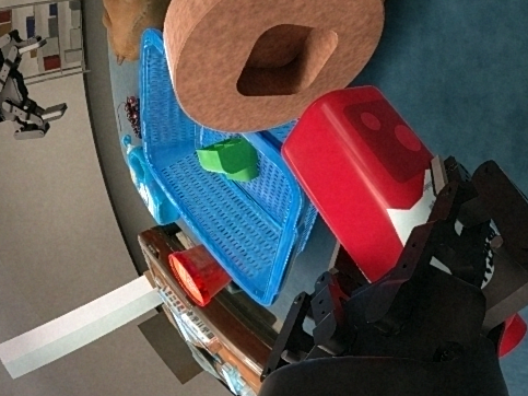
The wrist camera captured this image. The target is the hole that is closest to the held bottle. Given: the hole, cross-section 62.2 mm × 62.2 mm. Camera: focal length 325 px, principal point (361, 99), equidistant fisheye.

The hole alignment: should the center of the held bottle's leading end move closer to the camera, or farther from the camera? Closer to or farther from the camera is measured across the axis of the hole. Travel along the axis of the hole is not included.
Closer
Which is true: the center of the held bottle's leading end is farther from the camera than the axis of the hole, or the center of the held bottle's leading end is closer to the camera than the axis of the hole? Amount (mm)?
Farther, 14 mm
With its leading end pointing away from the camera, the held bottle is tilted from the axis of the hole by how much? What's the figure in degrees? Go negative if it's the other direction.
-4
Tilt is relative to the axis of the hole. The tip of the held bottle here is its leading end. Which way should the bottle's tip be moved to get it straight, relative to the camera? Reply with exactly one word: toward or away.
away
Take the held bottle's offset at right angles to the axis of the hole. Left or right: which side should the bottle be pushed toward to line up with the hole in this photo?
left
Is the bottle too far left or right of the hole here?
right
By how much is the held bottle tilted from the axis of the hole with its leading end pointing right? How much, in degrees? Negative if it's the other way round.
-5
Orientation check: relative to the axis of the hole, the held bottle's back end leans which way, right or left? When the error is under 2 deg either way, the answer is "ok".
Right
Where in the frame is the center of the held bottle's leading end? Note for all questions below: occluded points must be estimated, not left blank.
(327, 118)
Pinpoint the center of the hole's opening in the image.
(287, 63)
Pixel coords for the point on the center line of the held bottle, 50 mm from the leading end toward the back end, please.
(375, 182)
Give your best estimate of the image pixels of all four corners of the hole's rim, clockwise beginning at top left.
(266, 20), (346, 32), (304, 94), (230, 97)
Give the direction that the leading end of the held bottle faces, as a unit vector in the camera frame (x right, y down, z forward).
[-0.59, -0.73, 0.35]
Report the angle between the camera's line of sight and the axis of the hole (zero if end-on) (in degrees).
53 deg
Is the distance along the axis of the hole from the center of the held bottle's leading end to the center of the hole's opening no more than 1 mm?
No
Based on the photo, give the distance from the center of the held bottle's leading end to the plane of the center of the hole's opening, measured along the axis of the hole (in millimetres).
41 mm
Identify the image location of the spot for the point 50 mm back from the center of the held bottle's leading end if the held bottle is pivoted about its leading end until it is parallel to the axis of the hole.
(368, 185)
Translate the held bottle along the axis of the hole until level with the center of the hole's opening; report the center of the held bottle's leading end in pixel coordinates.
(299, 71)
